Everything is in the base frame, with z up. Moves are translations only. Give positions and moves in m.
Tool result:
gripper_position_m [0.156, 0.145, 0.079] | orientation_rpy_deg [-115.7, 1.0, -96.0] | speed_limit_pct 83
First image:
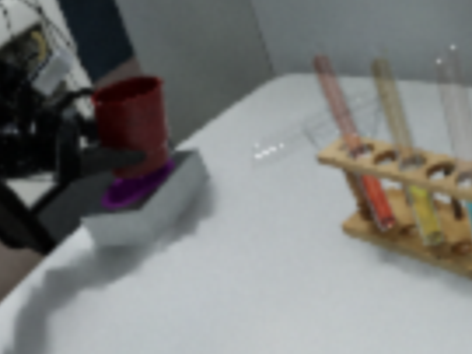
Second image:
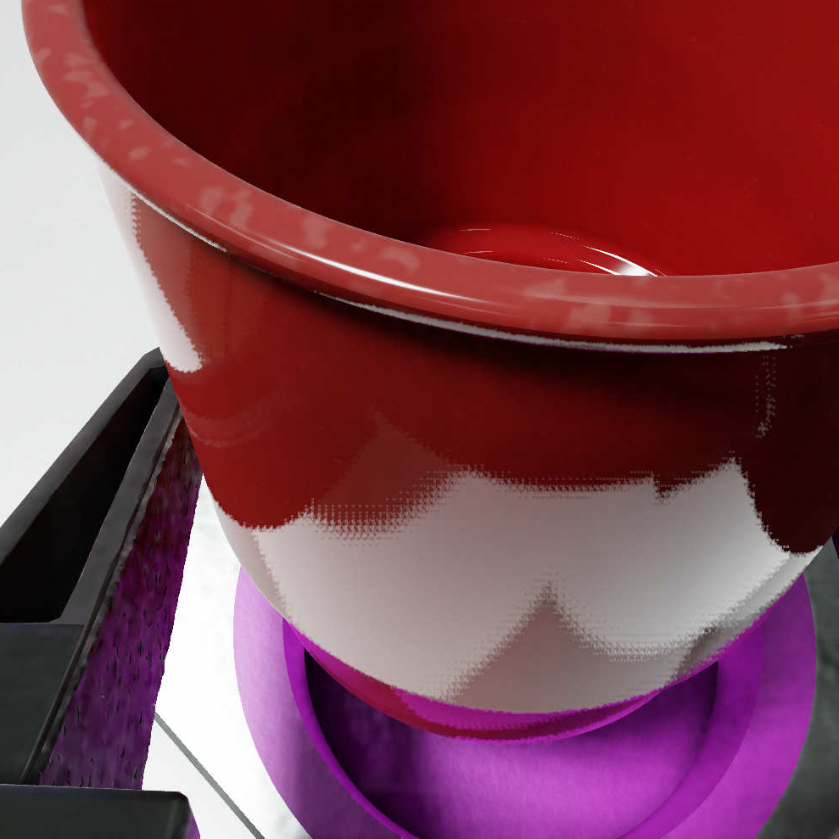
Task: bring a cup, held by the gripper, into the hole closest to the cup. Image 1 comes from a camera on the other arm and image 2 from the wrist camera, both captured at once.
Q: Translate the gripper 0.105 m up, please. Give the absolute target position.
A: [0.156, 0.145, 0.184]
